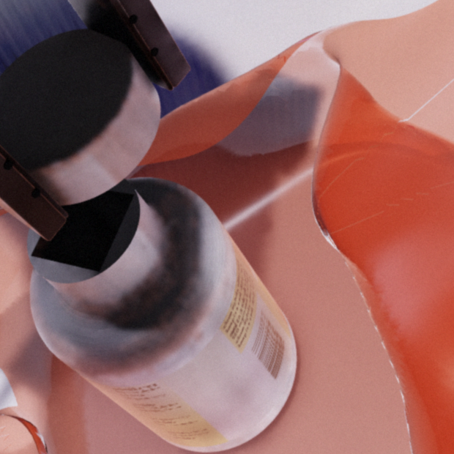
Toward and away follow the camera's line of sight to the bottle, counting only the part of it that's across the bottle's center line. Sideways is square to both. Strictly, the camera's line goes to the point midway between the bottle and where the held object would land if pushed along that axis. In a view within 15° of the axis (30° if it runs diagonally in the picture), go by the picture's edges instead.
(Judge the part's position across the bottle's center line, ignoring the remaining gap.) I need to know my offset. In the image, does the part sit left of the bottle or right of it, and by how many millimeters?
Right of it, 14.5 mm

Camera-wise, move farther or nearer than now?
Nearer
